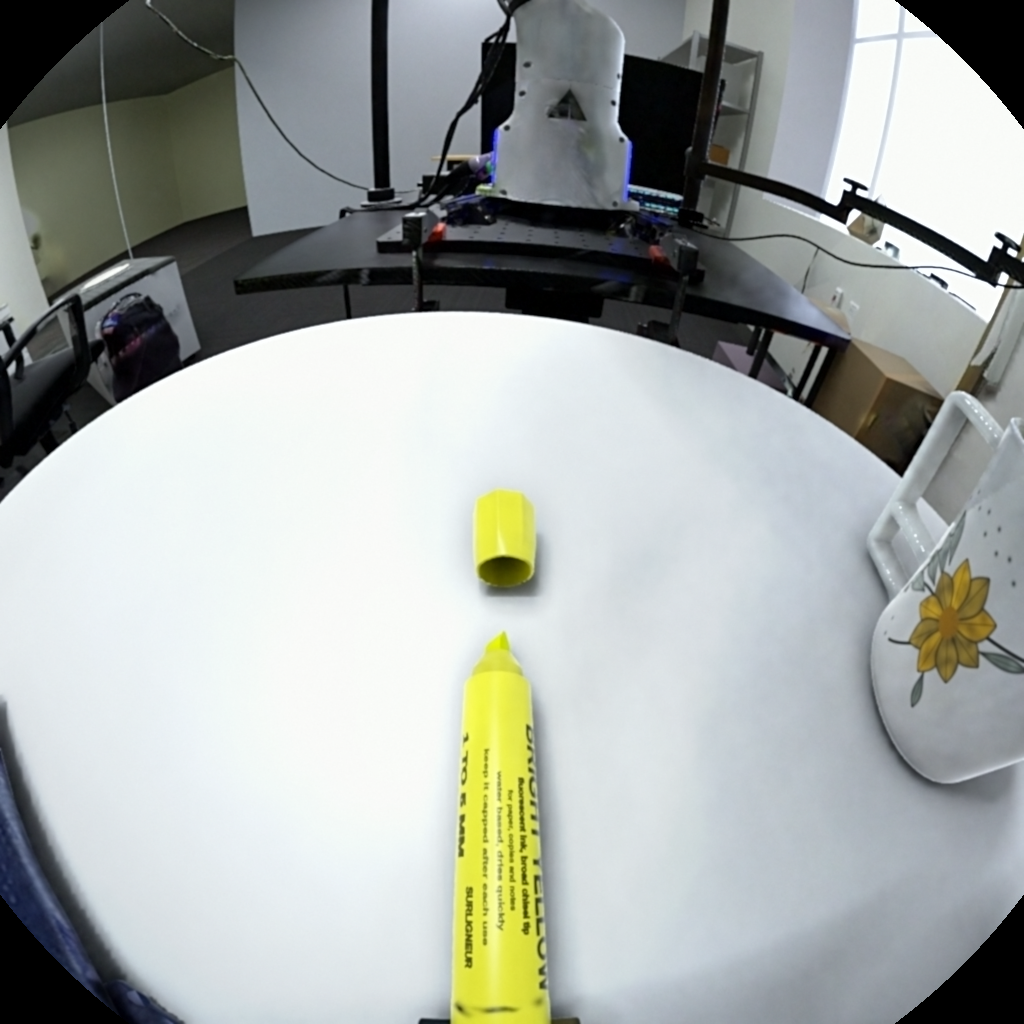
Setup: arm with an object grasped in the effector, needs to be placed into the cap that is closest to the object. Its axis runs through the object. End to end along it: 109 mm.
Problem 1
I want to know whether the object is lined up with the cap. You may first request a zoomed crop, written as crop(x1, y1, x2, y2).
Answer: crop(360, 530, 590, 760)
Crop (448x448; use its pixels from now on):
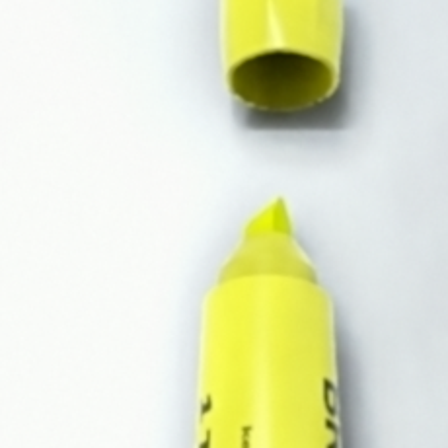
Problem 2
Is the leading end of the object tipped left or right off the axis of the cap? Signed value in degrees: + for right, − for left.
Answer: 0.5
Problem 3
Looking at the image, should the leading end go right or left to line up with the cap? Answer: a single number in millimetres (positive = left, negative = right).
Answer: -1.8
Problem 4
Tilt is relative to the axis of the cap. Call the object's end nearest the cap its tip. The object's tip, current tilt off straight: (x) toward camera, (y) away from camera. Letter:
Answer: y
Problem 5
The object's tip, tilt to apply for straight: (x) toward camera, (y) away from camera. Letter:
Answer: x
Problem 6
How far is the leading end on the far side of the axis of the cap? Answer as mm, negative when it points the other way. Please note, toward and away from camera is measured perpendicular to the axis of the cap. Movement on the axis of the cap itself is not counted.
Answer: 4.4
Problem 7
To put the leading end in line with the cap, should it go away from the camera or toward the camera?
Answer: Toward
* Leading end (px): (270, 202)
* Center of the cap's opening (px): (281, 81)
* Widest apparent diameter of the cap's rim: 103 px
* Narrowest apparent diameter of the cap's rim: 58 px
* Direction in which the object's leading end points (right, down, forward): [-0.02, -0.63, 0.78]
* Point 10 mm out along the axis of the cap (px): (283, 142)
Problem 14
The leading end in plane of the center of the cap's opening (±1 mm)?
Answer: No
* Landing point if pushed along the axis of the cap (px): (269, 98)
